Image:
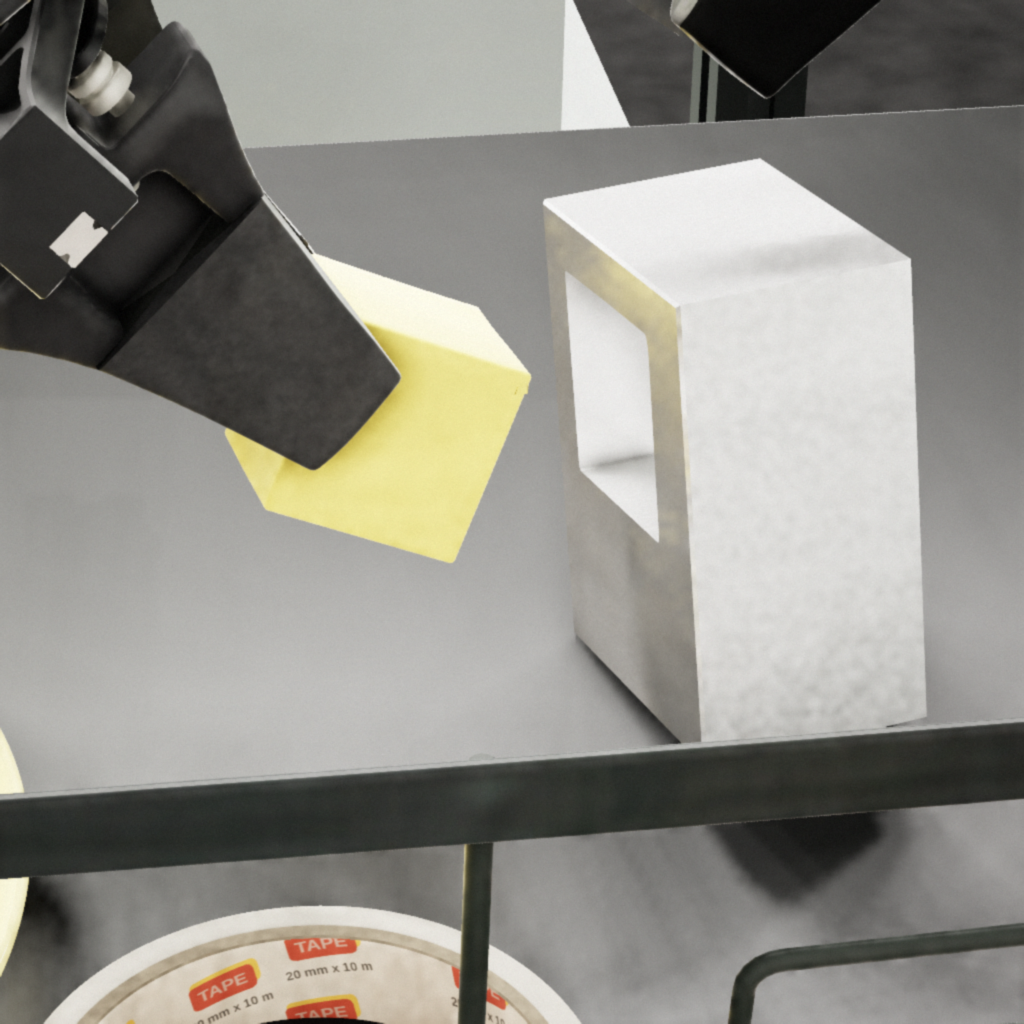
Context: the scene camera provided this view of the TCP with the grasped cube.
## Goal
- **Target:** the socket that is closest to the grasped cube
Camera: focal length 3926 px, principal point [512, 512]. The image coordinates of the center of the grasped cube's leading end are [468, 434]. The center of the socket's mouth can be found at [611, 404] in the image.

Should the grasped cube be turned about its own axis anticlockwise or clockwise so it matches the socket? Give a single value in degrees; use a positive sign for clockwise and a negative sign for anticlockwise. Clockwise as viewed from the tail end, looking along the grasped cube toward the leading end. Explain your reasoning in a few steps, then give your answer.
Across its leading end, its midline runs from [430, 526] to [507, 340]
Matched to the socket, that would run from [431, 527] to [506, 339]
So it's rolled about 2° clockwise
Answer: -2
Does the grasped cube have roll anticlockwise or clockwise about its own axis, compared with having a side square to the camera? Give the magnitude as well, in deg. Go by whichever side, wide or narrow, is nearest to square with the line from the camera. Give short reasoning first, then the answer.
Across its leading end, its midline runs from [430, 526] to [507, 340]
Square to the camera, that would run from [438, 533] to [498, 334]
So it's rolled about 16° clockwise
Answer: 16° clockwise
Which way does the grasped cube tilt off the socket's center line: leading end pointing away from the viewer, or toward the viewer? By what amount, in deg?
7° away
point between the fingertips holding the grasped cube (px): [341, 381]
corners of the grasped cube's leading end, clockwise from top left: [481, 306], [535, 377], [455, 566], [405, 488]
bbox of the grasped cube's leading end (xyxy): [405, 306, 535, 566]
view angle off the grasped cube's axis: 69°
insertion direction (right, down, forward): [0.93, -0.20, 0.29]
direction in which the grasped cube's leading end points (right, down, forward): [0.89, 0.27, 0.37]
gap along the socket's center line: 25.8 mm
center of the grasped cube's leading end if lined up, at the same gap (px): [468, 434]
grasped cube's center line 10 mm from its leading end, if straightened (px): [411, 446]
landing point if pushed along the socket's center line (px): [612, 404]
